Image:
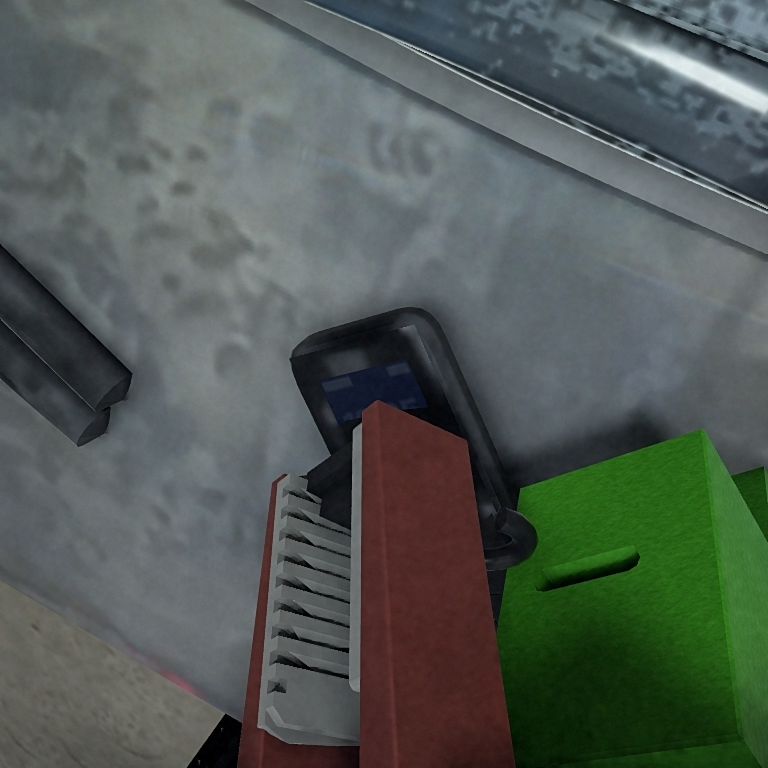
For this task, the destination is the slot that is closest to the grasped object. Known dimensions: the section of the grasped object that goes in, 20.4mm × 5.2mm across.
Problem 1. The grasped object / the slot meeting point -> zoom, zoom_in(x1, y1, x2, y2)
zoom_in(318, 220, 768, 670)
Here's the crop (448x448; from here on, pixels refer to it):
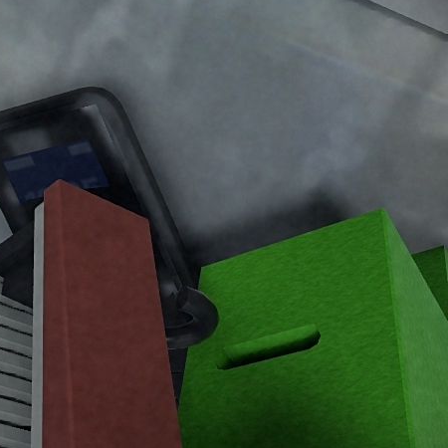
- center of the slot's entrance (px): (266, 347)
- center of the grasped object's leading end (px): (202, 337)
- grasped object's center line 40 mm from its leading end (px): (32, 253)
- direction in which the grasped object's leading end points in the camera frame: [0.79, 0.45, 0.43]
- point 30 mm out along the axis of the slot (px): (185, 231)
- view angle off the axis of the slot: 51°
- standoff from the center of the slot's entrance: 7.0 mm
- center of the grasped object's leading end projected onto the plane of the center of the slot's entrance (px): (220, 361)
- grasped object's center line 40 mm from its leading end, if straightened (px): (87, 178)

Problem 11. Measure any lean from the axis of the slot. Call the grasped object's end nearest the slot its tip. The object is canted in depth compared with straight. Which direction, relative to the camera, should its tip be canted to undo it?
Toward the camera

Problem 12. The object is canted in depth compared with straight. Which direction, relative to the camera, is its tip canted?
Away from the camera

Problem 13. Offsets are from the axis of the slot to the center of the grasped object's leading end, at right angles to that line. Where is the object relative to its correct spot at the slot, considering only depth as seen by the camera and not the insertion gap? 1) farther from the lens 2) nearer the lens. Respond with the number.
1

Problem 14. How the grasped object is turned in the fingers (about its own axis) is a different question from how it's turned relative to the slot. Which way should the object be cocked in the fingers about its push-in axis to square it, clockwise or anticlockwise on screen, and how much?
anticlockwise, 2°

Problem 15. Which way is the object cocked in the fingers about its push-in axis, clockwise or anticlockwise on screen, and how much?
clockwise, 2°

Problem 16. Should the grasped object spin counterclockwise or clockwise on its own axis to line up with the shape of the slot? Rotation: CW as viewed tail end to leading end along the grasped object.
counterclockwise
